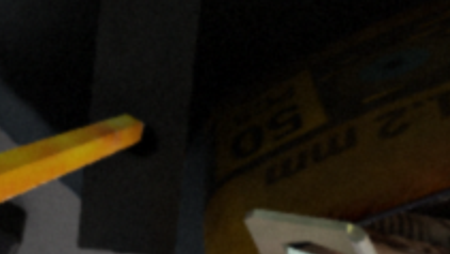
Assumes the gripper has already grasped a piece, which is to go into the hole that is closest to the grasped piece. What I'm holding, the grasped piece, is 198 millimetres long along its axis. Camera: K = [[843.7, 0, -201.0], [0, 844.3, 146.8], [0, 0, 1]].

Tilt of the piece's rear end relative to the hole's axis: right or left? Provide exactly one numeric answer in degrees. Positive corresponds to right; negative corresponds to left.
-12
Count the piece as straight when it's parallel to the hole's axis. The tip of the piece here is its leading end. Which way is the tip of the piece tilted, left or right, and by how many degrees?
Right, 12 degrees
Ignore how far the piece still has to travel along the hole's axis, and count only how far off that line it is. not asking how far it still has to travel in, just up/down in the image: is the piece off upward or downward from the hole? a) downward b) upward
b
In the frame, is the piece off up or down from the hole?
up
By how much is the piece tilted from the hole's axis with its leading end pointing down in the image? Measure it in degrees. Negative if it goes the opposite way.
-3
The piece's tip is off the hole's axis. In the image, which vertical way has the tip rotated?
Up
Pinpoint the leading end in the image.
x=141, y=124
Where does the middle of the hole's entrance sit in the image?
x=138, y=141
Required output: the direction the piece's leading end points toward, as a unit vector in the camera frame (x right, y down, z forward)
[0.56, -0.11, 0.82]
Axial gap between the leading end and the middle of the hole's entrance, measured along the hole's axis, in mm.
Hard to tell when looking along the axis: roughly 0 to 16 mm. A look from the side would settle it.
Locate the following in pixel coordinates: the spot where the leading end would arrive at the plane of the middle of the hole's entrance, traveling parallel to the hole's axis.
x=141, y=124
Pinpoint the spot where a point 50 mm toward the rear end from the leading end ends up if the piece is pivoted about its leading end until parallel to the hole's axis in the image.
x=141, y=133
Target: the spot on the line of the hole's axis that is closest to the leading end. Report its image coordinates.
x=138, y=142
